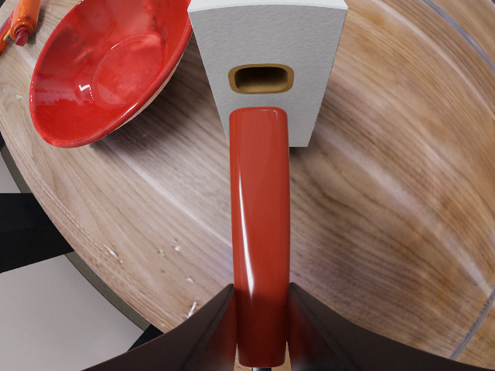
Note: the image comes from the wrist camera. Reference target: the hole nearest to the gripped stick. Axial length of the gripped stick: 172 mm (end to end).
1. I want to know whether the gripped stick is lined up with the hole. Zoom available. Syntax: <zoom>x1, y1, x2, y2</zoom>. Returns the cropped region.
<zoom>130, 30, 430, 330</zoom>
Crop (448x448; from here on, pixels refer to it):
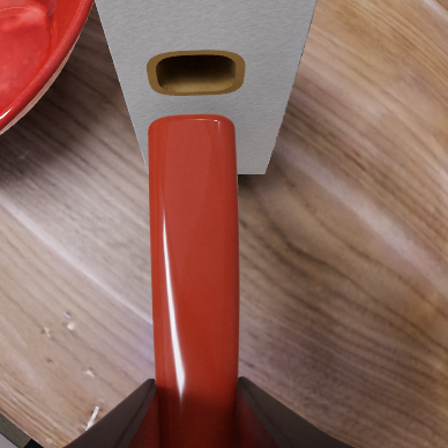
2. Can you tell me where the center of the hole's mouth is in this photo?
(196, 74)
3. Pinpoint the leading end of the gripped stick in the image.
(191, 121)
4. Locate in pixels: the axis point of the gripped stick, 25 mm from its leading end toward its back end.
(194, 222)
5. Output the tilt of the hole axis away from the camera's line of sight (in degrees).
45°
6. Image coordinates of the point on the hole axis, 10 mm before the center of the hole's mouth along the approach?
(197, 102)
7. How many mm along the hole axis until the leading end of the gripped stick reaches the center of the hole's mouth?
15.9 mm
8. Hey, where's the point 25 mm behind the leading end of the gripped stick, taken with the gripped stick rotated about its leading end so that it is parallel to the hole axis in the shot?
(192, 219)
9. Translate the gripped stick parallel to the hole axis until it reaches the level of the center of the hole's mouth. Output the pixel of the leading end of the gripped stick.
(190, 74)
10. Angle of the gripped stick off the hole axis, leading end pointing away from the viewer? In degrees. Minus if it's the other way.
-6
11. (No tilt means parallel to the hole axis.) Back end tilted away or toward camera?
away
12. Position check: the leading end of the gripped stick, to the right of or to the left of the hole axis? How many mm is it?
Left, 1.6 mm
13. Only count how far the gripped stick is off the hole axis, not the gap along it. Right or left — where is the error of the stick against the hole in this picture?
Left
